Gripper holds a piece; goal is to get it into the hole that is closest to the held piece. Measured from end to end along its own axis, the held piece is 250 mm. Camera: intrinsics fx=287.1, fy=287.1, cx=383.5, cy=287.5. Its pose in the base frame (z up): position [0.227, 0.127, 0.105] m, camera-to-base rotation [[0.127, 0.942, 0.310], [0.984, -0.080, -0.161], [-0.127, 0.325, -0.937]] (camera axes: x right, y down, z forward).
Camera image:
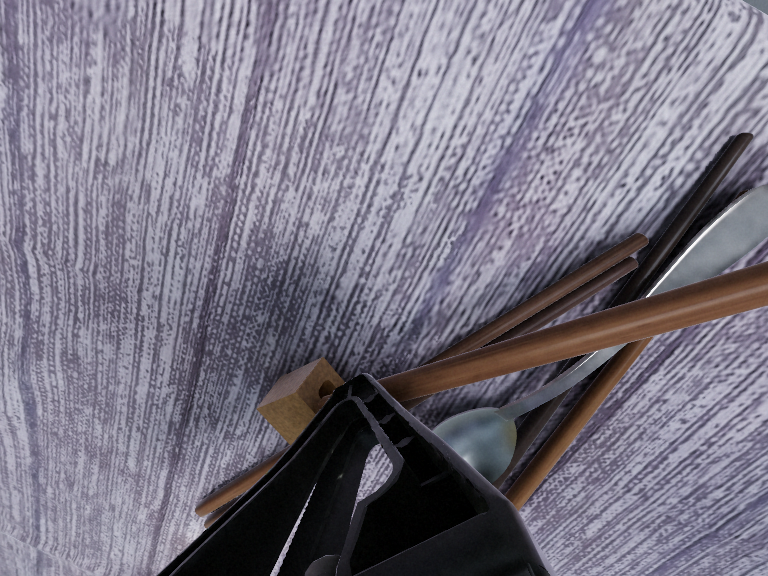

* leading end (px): (323, 409)
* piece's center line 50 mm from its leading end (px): (452, 372)
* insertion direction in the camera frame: [-0.75, 0.43, 0.51]
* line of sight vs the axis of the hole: 42 degrees
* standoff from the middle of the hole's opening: 3.5 mm
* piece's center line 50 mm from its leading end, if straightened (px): (442, 369)
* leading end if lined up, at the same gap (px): (334, 390)
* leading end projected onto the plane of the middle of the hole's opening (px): (317, 411)

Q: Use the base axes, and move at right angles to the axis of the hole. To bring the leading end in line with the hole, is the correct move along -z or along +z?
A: -z

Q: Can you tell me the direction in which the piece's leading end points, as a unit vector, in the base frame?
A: [0.39, -0.91, -0.16]

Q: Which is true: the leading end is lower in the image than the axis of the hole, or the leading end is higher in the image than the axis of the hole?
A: lower

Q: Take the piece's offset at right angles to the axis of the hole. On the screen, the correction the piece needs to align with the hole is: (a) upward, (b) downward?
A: (a) upward

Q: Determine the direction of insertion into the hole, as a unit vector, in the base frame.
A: [0.47, -0.85, -0.24]

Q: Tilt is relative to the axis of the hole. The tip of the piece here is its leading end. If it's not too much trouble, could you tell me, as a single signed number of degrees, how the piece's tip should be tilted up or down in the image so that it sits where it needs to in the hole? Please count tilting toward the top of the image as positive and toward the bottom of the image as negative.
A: -2°

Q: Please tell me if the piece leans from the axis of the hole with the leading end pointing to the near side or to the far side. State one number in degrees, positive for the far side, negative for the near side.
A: -7

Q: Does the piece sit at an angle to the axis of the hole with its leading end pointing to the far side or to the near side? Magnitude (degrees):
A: near side, 7 degrees

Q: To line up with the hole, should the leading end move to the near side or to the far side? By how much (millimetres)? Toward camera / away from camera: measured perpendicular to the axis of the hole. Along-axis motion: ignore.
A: far side, 7.1 mm

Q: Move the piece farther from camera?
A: Yes

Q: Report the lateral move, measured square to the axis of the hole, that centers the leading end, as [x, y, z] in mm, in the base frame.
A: [-1.2, 1.7, -8.4]
